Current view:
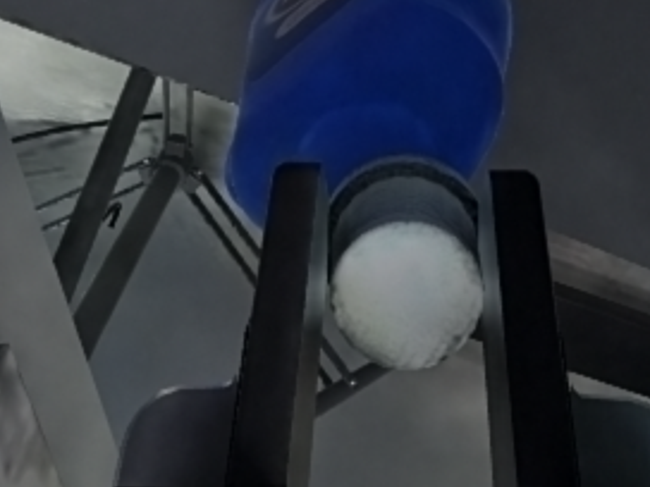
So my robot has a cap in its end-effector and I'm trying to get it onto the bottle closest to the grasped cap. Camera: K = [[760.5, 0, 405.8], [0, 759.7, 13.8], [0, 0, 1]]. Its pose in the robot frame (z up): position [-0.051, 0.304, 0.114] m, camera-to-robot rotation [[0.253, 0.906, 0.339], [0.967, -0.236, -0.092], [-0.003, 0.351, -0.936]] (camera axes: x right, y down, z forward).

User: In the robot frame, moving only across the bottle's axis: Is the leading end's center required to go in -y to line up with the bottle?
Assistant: yes
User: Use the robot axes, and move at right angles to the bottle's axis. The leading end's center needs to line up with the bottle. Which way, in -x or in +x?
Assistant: -x
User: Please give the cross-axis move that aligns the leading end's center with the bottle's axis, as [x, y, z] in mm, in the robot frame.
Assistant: [-2.5, -9.0, 0.0]
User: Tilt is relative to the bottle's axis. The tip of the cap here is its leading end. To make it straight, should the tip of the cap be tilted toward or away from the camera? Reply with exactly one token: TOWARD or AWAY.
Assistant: TOWARD
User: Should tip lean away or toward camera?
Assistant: toward
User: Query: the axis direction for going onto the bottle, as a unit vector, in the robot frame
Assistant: [0.00, 0.00, -1.00]
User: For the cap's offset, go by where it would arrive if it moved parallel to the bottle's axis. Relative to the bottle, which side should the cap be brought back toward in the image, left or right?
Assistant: Left
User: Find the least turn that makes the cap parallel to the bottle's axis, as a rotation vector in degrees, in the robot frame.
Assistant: [6, 17, 0]
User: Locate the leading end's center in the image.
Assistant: [404, 231]
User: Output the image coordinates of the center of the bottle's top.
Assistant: [348, 199]
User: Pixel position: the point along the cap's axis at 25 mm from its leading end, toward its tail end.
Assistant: [407, 297]
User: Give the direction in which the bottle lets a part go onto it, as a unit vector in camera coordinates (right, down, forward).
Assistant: [0.00, -0.35, 0.94]
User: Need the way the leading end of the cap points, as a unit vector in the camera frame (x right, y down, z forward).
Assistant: [-0.02, -0.04, 1.00]
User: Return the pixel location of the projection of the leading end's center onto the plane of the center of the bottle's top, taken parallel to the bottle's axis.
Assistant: [404, 199]
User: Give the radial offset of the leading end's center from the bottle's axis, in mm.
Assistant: 9.4 mm
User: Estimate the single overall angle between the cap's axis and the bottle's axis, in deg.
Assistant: 18°
